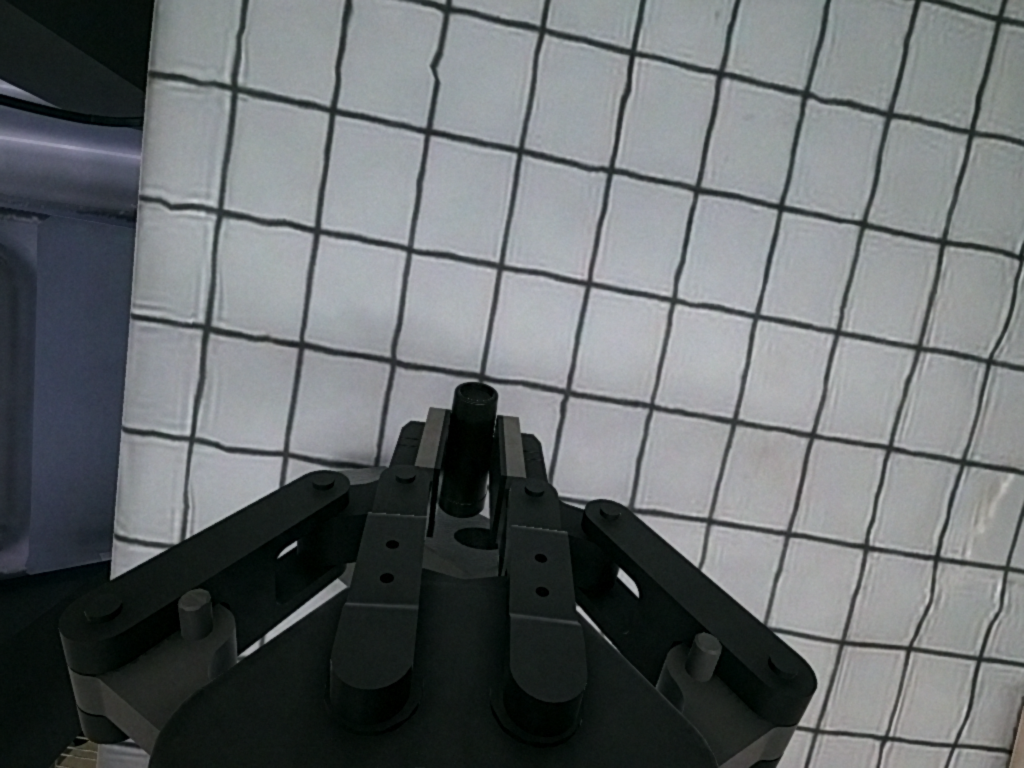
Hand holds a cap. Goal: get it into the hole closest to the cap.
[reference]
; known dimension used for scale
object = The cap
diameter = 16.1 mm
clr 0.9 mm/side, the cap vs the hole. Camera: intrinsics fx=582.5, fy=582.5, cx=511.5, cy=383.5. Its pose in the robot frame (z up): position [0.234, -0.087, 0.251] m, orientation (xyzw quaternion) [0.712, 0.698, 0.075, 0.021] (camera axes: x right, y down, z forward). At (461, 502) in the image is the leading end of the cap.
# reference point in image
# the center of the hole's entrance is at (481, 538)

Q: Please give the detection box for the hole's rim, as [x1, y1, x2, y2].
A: [453, 527, 508, 549]
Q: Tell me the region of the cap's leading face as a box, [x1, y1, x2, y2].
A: [437, 487, 484, 519]
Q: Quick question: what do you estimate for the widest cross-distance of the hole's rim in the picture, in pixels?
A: 55 px
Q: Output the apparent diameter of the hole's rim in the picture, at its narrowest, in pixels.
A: 22 px
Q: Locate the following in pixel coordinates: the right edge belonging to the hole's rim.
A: (508, 541)
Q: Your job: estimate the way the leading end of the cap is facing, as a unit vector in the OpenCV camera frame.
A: [-0.15, 0.87, 0.46]
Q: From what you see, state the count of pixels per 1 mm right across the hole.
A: 3.1
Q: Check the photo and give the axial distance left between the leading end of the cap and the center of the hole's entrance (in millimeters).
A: 7.4 mm
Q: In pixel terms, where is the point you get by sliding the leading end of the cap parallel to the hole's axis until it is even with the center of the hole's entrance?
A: (458, 523)
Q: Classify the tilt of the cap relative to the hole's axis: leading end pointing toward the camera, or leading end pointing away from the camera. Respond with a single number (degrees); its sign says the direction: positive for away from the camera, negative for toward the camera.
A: 21
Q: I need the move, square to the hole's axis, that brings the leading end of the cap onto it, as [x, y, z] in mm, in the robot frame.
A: [1.1, 7.5, 10.6]
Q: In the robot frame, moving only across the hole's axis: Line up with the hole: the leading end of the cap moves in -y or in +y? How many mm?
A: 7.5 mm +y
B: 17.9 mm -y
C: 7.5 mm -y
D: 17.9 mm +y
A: A
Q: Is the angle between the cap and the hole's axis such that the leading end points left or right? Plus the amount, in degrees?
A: Left, 1°
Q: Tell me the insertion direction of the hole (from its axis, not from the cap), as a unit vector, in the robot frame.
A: [0.99, -0.15, 0.00]
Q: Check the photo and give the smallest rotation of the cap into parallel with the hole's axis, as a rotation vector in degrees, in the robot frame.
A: [-3, -20, 0]
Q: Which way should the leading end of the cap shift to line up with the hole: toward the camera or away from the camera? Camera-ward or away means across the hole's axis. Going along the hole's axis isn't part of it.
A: Toward
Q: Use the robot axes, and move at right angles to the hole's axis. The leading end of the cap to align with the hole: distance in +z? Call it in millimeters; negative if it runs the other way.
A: 10.6
